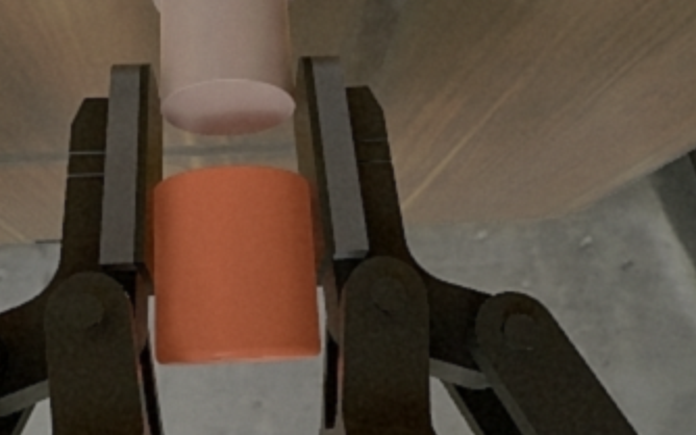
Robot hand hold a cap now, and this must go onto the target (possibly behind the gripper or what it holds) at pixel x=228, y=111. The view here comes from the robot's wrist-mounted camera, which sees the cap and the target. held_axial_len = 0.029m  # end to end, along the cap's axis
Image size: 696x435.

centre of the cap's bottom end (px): [231, 190]
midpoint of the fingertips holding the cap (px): [228, 115]
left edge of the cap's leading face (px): [154, 193]
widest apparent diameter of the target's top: 136 px
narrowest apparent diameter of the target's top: 56 px
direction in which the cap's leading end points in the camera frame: [-0.05, -0.94, 0.32]
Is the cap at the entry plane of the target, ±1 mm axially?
no
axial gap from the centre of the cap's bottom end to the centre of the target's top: 14 mm
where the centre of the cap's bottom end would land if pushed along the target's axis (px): [228, 118]
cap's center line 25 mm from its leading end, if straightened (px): [237, 337]
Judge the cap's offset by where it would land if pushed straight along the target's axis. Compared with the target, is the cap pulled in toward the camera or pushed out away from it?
Pushed out
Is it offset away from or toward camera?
Away
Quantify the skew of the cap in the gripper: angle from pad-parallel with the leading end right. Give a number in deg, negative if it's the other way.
0
